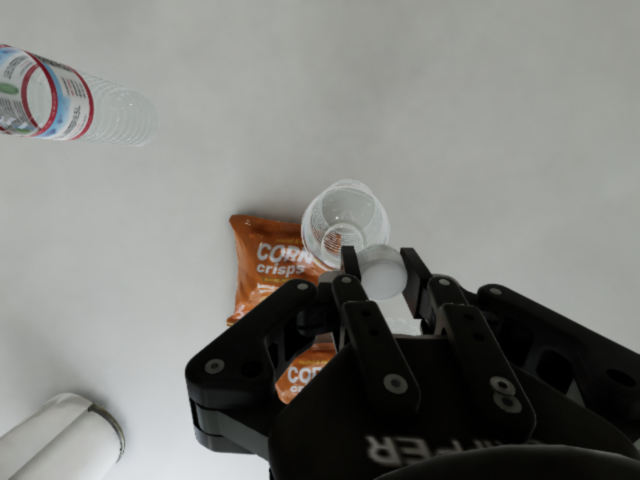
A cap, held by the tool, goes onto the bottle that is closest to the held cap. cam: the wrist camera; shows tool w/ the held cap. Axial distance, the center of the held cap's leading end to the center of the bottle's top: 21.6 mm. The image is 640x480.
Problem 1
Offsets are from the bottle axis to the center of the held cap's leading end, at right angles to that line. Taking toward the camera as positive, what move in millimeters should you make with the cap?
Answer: 8.6 mm
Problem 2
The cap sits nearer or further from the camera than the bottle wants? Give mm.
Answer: Further, 8.6 mm.
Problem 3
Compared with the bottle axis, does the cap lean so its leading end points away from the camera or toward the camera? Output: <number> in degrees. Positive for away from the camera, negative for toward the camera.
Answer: -16.5
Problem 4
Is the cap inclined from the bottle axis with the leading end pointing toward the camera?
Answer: Yes
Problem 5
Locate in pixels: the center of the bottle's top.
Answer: (342, 242)
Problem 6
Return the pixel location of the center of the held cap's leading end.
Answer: (376, 265)
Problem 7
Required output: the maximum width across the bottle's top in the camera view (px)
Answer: 48 px
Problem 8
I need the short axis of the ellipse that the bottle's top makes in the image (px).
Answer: 46 px
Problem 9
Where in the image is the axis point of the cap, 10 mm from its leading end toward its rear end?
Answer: (379, 276)
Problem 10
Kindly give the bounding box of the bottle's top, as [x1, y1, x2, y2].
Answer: [319, 219, 367, 265]
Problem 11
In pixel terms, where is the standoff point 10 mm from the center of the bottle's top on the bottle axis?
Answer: (342, 246)
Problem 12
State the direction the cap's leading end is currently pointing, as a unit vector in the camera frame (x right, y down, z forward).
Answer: [0.02, -0.50, 0.87]
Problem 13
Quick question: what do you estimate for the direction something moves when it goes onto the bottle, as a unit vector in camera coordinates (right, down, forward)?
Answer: [0.11, -0.23, 0.97]
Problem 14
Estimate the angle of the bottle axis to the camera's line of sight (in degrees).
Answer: 14.2°
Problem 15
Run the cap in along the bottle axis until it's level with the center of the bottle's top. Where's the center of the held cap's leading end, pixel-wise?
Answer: (374, 254)
